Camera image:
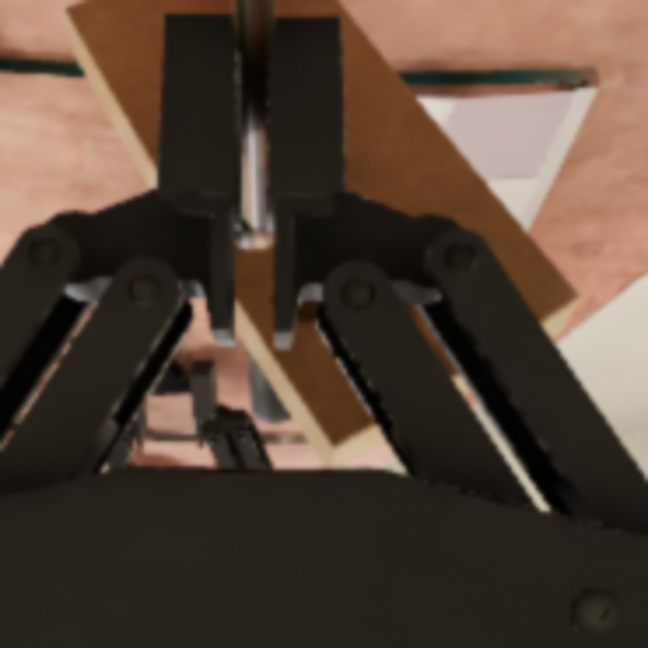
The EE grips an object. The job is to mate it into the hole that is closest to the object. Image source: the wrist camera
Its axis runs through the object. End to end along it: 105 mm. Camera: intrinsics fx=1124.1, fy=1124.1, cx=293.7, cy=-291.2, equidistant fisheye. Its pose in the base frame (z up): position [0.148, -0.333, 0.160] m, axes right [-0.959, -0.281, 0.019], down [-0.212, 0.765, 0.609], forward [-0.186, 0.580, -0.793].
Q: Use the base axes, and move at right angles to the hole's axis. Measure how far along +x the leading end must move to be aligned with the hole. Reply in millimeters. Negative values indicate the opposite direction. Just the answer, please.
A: -7.4
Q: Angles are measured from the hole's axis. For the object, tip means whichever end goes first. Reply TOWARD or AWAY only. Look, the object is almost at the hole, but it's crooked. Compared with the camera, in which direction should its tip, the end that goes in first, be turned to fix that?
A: AWAY
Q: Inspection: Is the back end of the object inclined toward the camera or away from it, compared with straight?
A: The back end is inclined 2° away from the camera.
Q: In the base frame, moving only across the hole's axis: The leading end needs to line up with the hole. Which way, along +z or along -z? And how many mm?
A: 2.9 mm -z
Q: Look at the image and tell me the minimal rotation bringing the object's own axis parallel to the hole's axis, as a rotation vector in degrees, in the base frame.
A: [-2, 0, 0]
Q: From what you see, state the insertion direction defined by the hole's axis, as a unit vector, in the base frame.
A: [-0.27, 0.96, 0.00]
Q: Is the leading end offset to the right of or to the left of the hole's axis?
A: left
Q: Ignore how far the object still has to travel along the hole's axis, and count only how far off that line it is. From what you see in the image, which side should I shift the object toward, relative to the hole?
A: The right
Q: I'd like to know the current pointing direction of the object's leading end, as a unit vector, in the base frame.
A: [-0.27, 0.96, 0.03]
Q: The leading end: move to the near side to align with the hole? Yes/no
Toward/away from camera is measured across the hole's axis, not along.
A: no
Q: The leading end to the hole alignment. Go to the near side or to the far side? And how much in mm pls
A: 3.0 mm to the far side
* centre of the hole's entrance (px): (307, 285)
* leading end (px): (255, 224)
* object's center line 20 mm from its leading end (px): (252, 150)
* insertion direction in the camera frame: [-0.01, 0.79, 0.61]
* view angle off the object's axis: 28°
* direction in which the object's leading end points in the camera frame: [-0.01, 0.81, 0.59]
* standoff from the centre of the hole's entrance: 28.9 mm
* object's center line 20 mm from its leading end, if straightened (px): (252, 154)
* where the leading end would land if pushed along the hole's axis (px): (259, 302)
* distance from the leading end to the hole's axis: 8.3 mm
